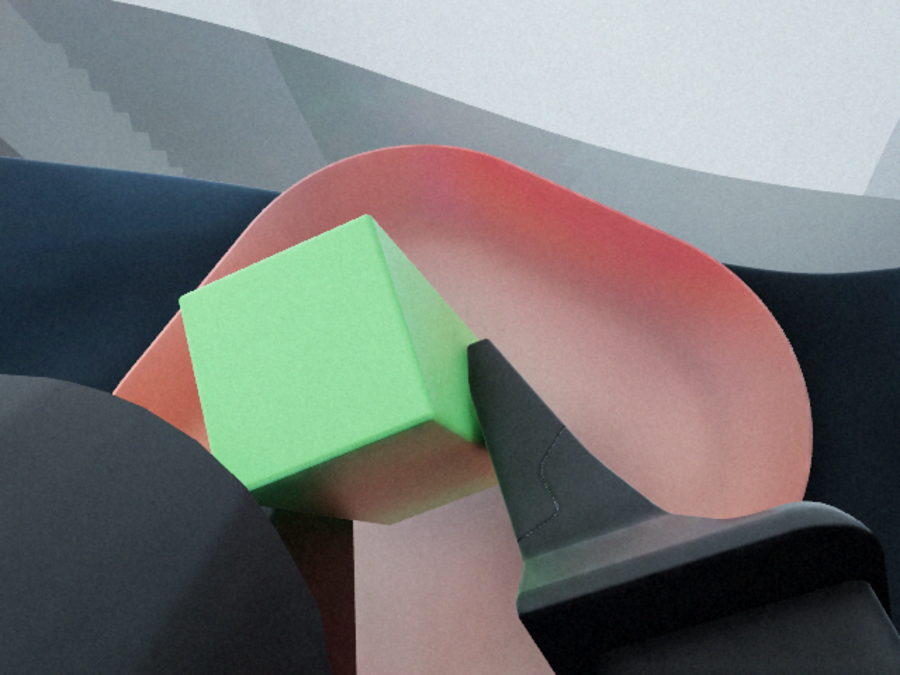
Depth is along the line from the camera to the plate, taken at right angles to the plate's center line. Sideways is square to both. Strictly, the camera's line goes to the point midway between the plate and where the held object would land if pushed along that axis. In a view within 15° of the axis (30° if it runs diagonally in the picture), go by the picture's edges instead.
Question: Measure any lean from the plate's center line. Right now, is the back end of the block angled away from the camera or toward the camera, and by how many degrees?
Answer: Toward the camera, 4 degrees
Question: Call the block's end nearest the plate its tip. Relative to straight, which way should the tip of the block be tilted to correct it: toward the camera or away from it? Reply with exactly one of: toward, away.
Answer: toward
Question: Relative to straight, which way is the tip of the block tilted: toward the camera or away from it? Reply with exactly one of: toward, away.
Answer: away
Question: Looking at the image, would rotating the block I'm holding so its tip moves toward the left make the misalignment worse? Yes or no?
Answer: No
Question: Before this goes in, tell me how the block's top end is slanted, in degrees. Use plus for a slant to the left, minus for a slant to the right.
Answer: +12°
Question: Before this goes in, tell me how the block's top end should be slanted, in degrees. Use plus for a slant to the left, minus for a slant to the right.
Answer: -12°
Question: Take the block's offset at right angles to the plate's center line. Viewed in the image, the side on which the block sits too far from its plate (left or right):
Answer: Right
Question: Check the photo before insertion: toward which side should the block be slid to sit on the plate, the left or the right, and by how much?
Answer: The left, 1.0 mm
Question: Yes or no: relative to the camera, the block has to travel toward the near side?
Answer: No
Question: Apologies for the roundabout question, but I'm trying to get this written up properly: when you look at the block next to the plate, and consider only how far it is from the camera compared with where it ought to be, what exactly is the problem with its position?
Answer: It's too close to the camera
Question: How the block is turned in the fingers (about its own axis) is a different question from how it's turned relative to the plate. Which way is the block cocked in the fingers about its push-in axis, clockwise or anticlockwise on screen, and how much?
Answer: anticlockwise, 2°
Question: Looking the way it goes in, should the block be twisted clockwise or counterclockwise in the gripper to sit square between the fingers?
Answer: It should be twisted clockwise in the gripper.
